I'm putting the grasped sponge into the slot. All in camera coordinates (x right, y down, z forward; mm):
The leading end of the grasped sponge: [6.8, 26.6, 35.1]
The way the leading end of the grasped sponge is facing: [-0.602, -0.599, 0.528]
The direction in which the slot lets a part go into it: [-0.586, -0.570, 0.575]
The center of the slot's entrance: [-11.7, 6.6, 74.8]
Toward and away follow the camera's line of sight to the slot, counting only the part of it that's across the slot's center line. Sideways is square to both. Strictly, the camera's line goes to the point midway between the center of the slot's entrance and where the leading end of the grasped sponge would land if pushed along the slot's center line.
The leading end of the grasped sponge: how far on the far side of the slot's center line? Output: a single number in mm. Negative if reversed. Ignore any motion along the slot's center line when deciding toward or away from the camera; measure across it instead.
-15.9
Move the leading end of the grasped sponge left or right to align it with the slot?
Right
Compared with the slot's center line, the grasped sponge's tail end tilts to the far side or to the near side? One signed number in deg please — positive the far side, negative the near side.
3
